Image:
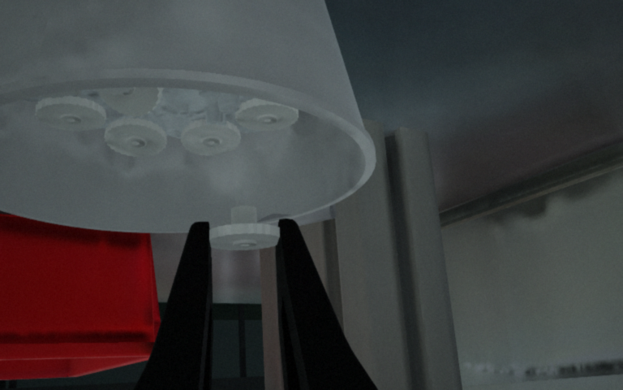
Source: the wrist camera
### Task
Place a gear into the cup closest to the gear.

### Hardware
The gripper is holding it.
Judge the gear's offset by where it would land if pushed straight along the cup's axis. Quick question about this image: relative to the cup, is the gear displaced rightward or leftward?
It's displaced rightward.

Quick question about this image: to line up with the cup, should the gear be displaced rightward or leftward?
It should be displaced leftward.

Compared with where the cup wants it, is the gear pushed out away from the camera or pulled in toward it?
Pulled in
